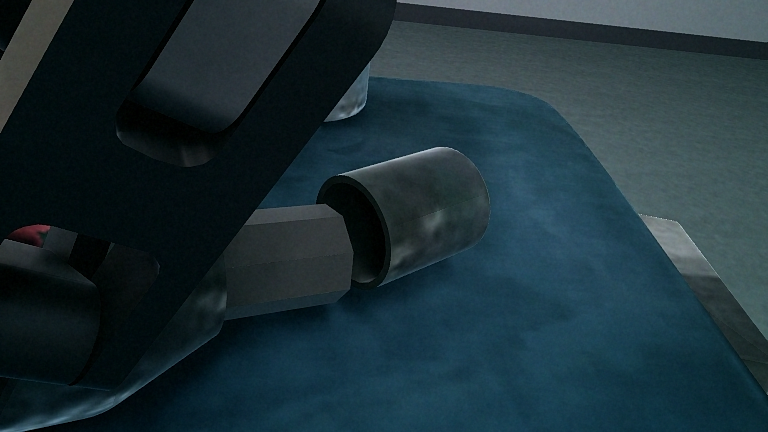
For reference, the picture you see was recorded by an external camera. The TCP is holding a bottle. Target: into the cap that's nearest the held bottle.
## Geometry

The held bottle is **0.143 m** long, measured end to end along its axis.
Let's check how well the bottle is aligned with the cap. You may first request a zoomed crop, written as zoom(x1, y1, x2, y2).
zoom(170, 120, 400, 350)
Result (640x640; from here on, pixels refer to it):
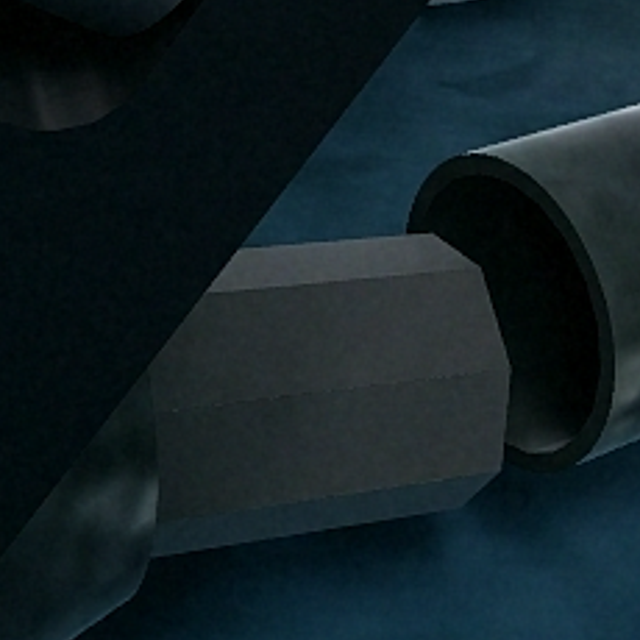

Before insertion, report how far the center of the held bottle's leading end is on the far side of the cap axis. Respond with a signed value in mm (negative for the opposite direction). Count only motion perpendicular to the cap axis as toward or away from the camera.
2.3

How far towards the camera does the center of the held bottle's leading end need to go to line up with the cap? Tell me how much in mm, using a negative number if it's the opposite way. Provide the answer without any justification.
2.3

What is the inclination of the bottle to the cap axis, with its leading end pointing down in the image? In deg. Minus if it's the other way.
11.5

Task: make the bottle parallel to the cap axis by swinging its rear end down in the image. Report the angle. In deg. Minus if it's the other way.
11.5

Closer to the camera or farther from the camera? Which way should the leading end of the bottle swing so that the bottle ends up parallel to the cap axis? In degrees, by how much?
7.0° farther

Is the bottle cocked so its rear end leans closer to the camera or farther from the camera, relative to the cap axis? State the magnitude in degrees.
7.0° farther

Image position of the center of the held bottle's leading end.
(447, 370)

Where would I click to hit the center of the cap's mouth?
(503, 315)

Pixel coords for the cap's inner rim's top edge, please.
(455, 178)

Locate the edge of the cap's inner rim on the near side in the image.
(586, 284)

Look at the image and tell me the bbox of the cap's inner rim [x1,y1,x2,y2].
[417, 174, 599, 452]

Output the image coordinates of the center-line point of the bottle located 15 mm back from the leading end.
(274, 391)

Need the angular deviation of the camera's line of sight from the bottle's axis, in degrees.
64.5

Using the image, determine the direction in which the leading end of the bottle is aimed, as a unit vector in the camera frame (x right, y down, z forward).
[0.86, -0.08, 0.50]

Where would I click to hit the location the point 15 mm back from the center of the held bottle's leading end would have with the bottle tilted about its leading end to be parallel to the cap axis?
(293, 425)

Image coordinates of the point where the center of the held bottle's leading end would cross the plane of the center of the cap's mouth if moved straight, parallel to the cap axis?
(499, 351)
